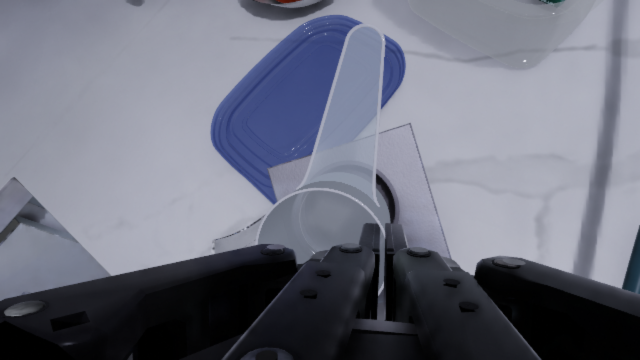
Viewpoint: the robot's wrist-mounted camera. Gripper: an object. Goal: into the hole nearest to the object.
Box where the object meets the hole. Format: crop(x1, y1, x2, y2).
crop(240, 130, 410, 300)
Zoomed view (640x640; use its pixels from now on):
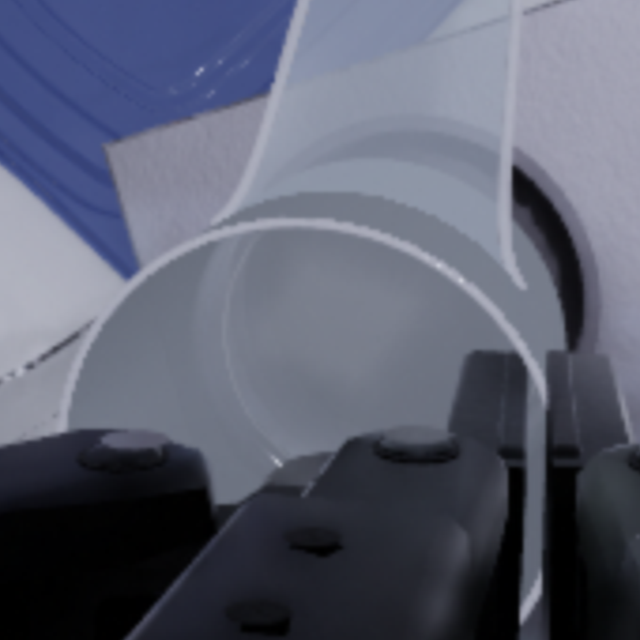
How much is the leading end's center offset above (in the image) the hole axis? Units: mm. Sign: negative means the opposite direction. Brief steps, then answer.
Leading end at (378, 339), hole at (410, 301)
Gap along the axis ≈ 22.0 mm
Pushed straight in, it lands at (402, 313)
Its miss has a component of 11.8 px down in the image
Scale that way ≈ 7.29 px/mm
Offset = 11.8 / 7.29 = 1.6 mm
Answer: -1.6
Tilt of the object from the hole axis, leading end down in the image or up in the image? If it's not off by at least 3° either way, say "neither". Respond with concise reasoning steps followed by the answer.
Leading end at (378, 339)
30 mm back along its center line: (335, 414)
If it were straight, that would be at (334, 386)
The difference has a component of 28.7 px down in the image
At about 9.68 px/mm, that's 28.7 / 9.68 = 3.0 mm
Its rear end leans asin(3.0 / 30) = 6° that way, so its leading end points up in the image
Answer: Up
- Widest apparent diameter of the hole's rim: 345 px
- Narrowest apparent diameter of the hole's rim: 335 px
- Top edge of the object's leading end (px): (376, 159)
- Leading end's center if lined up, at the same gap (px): (387, 326)
